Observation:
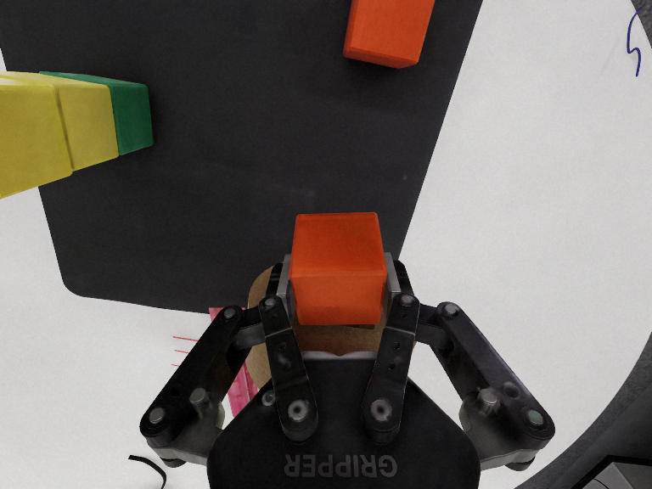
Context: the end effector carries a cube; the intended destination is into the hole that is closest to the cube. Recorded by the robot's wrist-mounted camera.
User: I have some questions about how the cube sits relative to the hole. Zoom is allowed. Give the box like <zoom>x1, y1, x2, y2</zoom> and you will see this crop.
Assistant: <zoom>210, 200, 440, 430</zoom>
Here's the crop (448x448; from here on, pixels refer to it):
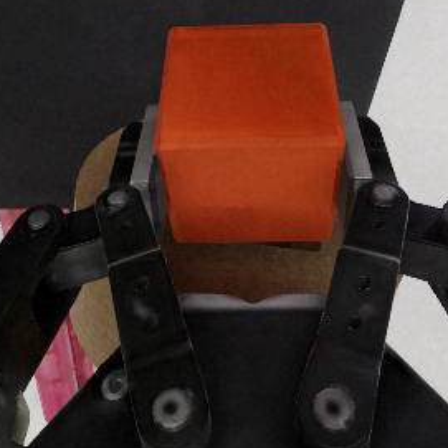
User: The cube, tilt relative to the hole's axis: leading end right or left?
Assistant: right
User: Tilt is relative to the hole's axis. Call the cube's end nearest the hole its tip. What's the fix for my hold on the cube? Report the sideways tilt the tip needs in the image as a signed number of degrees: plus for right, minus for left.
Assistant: -9°
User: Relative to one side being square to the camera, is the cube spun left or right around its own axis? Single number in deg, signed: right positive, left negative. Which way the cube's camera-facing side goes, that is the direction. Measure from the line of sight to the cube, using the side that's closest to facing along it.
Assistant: 0
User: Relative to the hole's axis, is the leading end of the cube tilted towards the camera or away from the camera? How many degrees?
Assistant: away, 20°
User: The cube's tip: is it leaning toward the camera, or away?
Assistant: away
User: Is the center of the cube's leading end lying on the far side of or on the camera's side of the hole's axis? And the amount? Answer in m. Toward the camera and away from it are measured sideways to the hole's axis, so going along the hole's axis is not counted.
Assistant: camera's side, 0.0074 m
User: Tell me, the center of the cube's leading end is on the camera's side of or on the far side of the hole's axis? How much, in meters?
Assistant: camera's side, 0.0074 m
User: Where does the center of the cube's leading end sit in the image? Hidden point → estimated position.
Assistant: [251, 180]
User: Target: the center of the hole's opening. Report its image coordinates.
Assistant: [244, 194]
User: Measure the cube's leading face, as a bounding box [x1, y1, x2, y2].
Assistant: [174, 125, 330, 245]
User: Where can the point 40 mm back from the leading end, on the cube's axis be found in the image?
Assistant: [248, 100]
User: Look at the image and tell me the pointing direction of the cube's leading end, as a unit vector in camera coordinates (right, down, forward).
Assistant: [0.05, 0.71, 0.70]
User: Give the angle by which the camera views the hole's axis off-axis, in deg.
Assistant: 53°
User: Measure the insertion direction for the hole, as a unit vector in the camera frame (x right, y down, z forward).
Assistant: [-0.18, 0.88, 0.45]
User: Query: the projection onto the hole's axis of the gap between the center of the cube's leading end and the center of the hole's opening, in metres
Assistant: 0.0122 m
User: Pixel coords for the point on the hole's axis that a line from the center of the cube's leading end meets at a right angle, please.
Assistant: [251, 167]
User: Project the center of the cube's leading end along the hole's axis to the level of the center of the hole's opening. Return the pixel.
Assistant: [244, 207]
